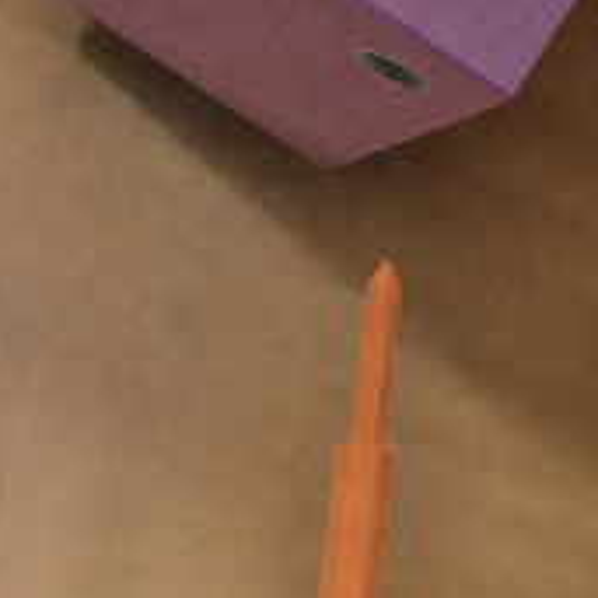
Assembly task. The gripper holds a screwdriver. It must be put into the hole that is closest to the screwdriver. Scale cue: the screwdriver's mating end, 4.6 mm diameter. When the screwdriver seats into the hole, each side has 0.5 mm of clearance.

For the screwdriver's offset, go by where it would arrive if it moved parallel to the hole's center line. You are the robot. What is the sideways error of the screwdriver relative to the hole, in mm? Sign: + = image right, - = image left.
+7.7 mm
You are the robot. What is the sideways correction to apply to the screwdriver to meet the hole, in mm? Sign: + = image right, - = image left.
-7.7 mm
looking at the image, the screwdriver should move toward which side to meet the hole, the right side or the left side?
the left side
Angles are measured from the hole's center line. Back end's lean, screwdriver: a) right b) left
a
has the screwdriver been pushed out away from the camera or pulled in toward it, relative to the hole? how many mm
pushed out away from the camera, 2.6 mm
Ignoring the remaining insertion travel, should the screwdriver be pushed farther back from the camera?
No.
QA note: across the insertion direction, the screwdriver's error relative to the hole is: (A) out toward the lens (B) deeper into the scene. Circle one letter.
B
